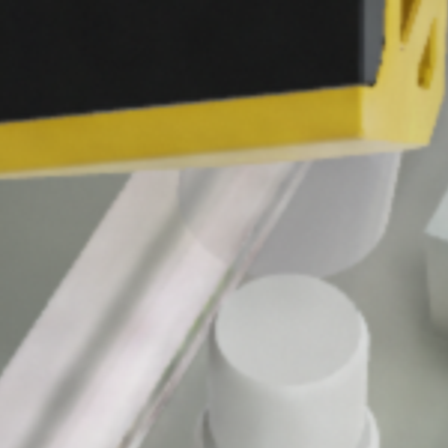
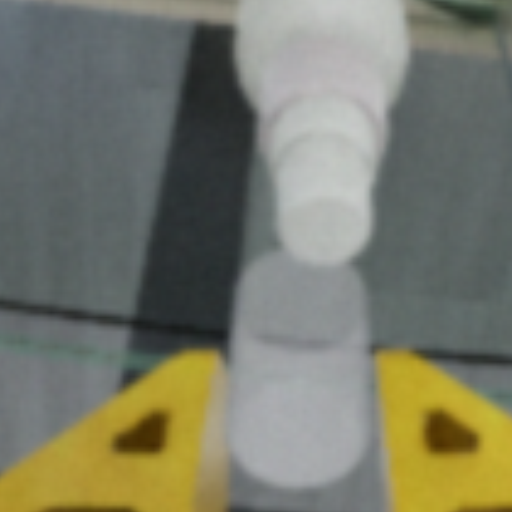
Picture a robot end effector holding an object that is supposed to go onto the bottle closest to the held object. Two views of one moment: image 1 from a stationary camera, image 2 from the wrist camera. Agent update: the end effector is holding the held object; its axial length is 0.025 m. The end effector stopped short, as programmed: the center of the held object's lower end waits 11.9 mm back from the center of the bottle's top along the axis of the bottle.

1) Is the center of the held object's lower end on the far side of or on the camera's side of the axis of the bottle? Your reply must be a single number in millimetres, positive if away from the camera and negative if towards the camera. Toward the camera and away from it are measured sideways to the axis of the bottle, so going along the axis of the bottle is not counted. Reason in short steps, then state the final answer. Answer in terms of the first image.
The first image: leading end at [283, 197], bottle at [288, 328]
The second image: leading end at [301, 301], bottle at [323, 231]
Let g be the gap along the axis, d the offset away from the first image's camera, and s the offset to the right in the first image
s ≈ -0.7 mm
In the first image it looks 10.0 mm out along the axis: 0.65 g + 0.76 d = 10.0
In the second image it looks -2.7 mm across the axis (right is positive): -0.96 d - 0.27 s = -2.7
Solving: g = 11.9 mm, d = 3.0 mm
Answer: 3.0

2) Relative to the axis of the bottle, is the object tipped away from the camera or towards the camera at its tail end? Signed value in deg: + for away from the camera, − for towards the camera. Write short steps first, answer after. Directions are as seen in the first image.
If it were straight, the object would be seen about 42° from end-on
It's seen about 41° from end-on
Its tail end leans 42 - 41 = 1° towards the camera, so its leading end points away from the camera
Answer: -1

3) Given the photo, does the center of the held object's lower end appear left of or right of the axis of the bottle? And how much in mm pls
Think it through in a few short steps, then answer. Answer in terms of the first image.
Leading end at [283, 197], bottle at [288, 328]
Gap along the axis ≈ 11.9 mm
Pushed straight on, it lands at [280, 298]
Its miss has a component of 9.2 px left
Scale that way ≈ 12.66 px/mm
Offset = 9.2 / 12.66 = 0.7 mm
Answer: Left, 0.7 mm

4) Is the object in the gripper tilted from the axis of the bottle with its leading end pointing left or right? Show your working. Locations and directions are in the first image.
Leading end at [283, 197]
10 mm back along its center line: [299, 111]
If it were straight, that would be at [286, 107]
The difference has a component of 12.9 px right
At about 13.43 px/mm, that's 12.9 / 13.43 = 1.0 mm
Its tail end leans asin(1.0 / 10) = 6° that way, so its leading end points left
Answer: Left
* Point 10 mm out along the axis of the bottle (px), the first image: [291, 243]
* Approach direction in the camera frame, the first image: [0.04, 0.59, 0.80]
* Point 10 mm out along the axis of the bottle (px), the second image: [323, 282]
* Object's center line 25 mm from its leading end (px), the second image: [297, 442]
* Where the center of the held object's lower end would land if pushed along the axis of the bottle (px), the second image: [303, 240]

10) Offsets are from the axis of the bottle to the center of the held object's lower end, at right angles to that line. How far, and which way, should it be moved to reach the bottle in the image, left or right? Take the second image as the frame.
2.7 mm right

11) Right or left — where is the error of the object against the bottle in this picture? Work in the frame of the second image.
Left
